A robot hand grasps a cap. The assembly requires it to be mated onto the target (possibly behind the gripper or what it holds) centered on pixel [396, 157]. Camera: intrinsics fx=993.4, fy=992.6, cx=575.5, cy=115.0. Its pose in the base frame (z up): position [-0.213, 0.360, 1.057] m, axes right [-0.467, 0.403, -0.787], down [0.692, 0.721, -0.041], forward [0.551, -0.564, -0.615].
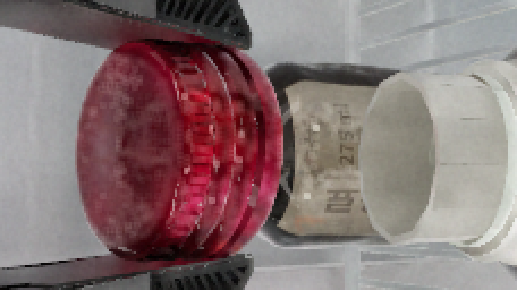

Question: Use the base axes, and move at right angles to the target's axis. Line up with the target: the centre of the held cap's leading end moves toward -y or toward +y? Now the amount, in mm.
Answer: +y, 7.0 mm
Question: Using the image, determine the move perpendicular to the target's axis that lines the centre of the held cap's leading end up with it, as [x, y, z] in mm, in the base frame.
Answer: [-6.8, 7.0, 0.0]
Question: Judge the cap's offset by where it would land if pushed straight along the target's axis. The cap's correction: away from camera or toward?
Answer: Toward the camera.
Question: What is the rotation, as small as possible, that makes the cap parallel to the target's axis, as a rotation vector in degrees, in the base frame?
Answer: [9, 11, 0]
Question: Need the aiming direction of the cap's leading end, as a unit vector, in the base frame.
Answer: [0.18, -0.16, -0.97]
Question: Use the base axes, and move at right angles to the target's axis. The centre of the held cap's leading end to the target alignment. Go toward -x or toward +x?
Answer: -x
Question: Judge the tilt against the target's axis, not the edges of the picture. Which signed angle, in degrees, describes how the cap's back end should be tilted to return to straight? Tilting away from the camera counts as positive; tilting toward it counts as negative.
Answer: +14°
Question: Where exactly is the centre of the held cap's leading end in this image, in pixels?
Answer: [224, 151]
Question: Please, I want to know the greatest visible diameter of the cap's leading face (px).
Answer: 210 px
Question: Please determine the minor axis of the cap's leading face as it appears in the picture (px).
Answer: 120 px
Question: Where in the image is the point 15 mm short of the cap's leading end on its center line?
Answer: [146, 149]
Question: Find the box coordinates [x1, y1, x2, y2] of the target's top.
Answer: [358, 71, 440, 244]
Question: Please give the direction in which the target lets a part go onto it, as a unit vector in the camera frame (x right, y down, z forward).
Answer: [0.79, 0.04, 0.62]
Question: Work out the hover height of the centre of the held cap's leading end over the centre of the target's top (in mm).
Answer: 29.5 mm
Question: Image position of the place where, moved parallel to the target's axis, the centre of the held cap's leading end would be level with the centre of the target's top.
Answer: [373, 154]
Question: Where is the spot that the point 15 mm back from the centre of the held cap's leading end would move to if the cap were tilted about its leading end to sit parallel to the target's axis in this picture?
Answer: [137, 150]
